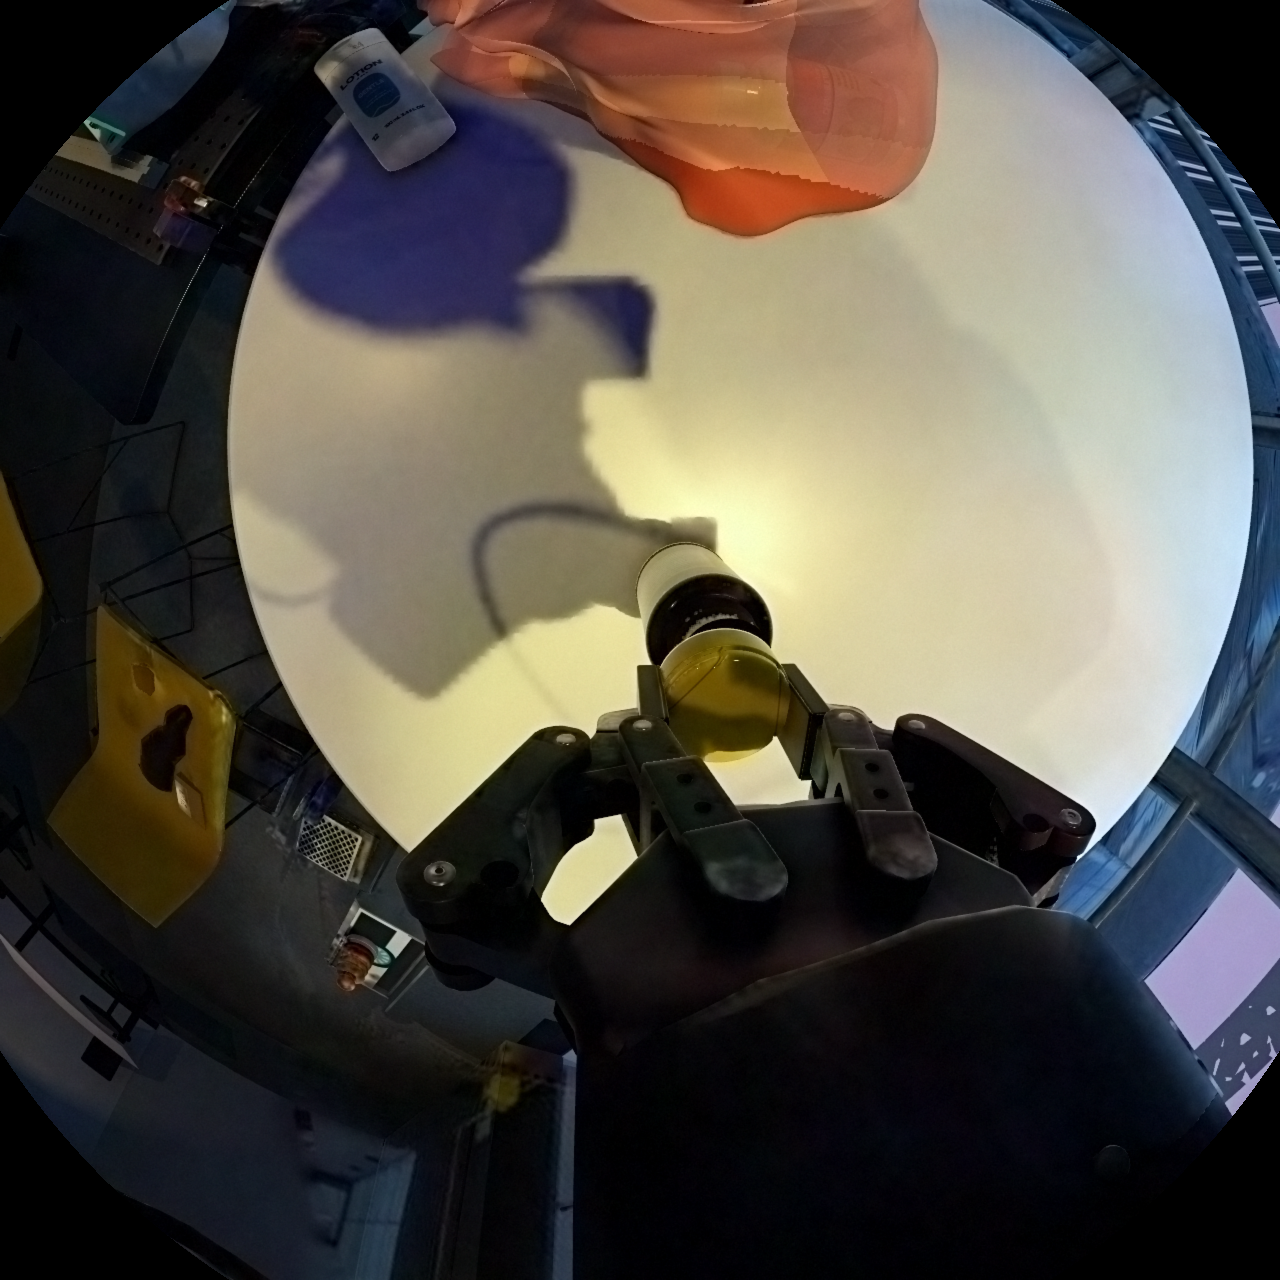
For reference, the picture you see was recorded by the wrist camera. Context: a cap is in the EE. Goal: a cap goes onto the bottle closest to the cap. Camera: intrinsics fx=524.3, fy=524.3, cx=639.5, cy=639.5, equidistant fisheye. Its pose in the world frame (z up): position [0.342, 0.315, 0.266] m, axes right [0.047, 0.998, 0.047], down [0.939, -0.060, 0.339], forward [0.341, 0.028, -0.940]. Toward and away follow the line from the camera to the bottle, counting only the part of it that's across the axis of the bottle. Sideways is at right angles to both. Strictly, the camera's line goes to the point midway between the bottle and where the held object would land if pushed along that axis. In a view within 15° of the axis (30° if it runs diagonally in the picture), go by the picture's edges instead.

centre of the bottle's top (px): (725, 665)
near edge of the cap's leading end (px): (693, 635)
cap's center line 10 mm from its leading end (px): (724, 702)
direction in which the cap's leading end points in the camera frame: [-0.05, -0.49, 0.87]
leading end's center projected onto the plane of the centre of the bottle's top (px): (712, 670)
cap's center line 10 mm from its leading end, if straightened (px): (724, 698)
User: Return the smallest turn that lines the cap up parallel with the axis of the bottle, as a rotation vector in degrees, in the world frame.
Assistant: [0, -10, 0]
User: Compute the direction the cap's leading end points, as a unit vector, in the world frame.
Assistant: [-0.17, 0.00, -0.99]
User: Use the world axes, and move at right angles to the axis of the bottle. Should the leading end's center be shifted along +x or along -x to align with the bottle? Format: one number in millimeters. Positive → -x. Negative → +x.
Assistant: +1.7
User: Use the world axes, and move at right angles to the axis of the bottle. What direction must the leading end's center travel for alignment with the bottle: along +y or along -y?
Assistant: +y
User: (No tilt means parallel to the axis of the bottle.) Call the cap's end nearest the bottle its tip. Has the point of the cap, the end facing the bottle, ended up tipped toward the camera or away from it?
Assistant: Toward the camera
